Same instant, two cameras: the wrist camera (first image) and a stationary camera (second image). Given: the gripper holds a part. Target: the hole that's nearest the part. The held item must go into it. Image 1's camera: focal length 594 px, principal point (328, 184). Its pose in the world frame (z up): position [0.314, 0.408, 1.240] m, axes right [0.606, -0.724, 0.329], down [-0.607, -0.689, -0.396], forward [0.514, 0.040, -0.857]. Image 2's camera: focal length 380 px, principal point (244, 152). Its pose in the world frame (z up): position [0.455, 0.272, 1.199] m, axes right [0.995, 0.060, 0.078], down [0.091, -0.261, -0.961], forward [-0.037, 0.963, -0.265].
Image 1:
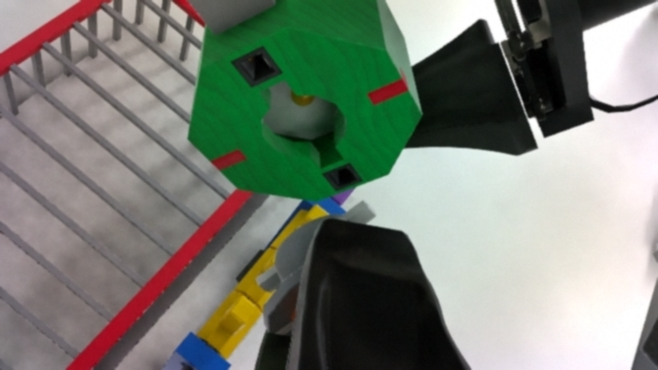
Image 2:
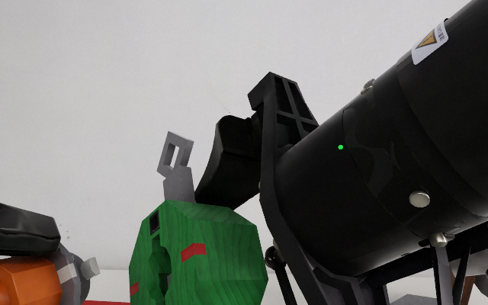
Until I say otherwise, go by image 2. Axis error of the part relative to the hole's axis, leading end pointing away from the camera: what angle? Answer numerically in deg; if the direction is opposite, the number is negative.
23
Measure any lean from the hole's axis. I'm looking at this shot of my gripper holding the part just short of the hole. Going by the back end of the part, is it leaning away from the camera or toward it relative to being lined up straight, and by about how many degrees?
Toward the camera, 23°
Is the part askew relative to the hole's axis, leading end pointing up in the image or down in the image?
Up
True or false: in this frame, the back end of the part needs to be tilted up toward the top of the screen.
True
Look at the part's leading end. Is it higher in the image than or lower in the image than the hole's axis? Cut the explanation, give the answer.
Lower
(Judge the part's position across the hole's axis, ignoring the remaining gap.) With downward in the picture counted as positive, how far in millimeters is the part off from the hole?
+2 mm
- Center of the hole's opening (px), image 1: (303, 127)
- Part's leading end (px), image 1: (311, 239)
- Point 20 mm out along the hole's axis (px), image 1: (306, 177)
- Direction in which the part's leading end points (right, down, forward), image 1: [-0.47, -0.75, 0.47]
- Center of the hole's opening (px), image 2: (158, 272)
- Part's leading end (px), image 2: (72, 279)
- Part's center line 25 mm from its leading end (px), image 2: (13, 296)
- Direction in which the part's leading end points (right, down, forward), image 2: [0.44, 0.06, 0.90]
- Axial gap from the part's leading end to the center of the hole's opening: 40 mm
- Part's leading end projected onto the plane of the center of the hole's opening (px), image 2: (158, 277)
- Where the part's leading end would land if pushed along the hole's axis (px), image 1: (306, 132)
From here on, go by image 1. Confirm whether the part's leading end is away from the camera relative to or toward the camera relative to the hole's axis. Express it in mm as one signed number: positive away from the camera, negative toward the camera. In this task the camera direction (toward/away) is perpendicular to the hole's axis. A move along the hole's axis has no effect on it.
2
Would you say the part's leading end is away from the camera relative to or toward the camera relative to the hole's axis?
Away
